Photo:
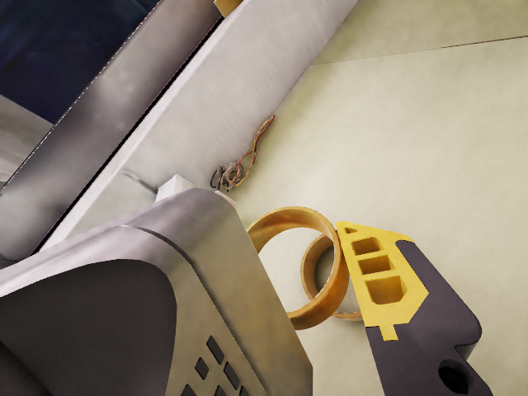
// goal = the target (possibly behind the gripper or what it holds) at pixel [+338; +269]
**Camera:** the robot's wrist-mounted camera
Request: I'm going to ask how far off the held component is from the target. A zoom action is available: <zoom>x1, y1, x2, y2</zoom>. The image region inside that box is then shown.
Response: <zoom>200, 146, 450, 396</zoom>
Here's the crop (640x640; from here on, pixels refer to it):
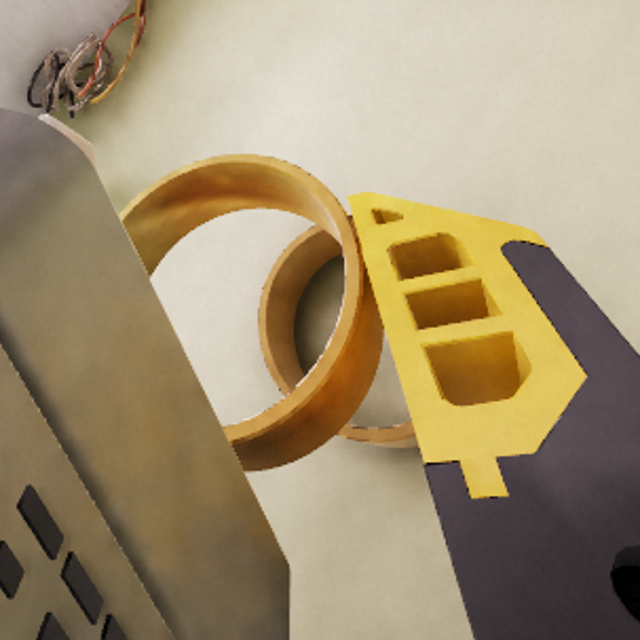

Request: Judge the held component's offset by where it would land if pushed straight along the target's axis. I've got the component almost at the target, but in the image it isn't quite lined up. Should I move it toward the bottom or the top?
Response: top

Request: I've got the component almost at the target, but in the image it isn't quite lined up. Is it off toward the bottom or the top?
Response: bottom

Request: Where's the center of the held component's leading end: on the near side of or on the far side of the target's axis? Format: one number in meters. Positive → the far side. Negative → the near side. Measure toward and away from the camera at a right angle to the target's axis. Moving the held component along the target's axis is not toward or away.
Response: 0.0093

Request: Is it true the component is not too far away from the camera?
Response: No

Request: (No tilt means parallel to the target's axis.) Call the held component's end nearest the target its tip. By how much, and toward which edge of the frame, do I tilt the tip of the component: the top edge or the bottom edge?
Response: 11° toward the top edge

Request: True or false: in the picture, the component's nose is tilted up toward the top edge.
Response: False

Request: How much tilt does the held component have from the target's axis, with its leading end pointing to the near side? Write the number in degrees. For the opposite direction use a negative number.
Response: -1
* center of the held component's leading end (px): (241,315)
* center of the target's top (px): (356,316)
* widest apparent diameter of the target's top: 234 px
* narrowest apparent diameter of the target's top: 219 px
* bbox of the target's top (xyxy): [258, 212, 481, 442]
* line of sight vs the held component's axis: 30°
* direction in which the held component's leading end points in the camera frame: [0.45, 0.60, 0.66]
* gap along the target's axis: 0.0429 m
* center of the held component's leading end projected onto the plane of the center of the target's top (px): (306,347)
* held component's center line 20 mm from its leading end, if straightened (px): (200,295)
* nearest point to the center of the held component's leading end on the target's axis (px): (300,276)
